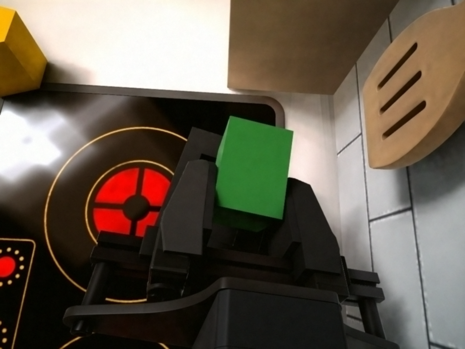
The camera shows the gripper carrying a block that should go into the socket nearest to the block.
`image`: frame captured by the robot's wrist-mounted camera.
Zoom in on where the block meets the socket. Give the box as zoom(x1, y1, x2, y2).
zoom(130, 80, 320, 270)
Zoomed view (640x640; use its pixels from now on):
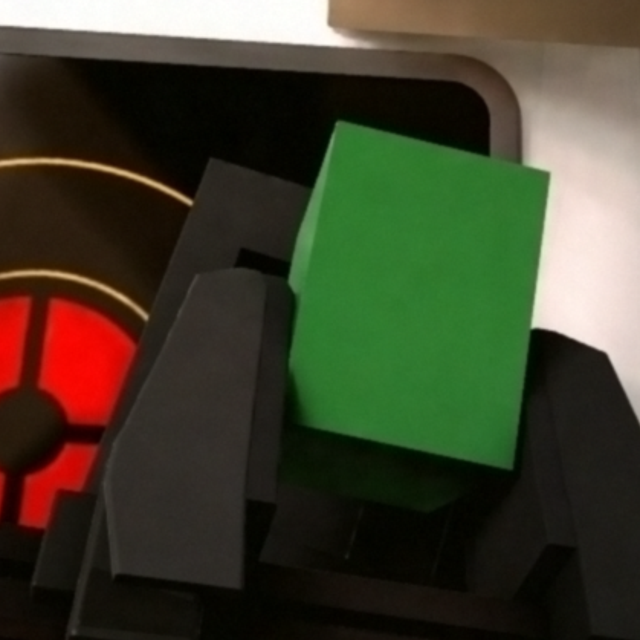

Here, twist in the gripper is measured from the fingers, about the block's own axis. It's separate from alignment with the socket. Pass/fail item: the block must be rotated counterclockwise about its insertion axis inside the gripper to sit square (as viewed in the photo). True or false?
True

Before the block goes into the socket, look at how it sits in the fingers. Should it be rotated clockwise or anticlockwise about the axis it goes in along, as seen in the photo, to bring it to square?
It should be rotated anticlockwise.

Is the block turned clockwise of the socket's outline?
No.

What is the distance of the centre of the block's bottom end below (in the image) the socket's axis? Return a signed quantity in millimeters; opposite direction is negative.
-2.8

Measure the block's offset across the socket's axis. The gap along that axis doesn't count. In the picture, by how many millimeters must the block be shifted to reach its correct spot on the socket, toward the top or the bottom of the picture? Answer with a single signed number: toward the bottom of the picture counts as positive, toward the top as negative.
+2.8 mm

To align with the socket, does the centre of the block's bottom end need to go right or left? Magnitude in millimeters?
10.1 mm left

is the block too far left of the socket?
no
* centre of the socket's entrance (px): (292, 396)
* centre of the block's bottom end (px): (361, 371)
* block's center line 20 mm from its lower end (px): (388, 333)
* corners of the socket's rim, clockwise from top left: (241, 247), (425, 305), (348, 558), (150, 494)
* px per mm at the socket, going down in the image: 6.5
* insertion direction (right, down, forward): [-0.06, 0.29, 0.95]
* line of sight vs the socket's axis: 13°

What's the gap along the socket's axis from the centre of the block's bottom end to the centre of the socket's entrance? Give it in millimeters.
Can't tell exactly from nearly end-on: about 0 to 15 mm. A side view would settle it.
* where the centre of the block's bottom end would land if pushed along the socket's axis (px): (358, 379)
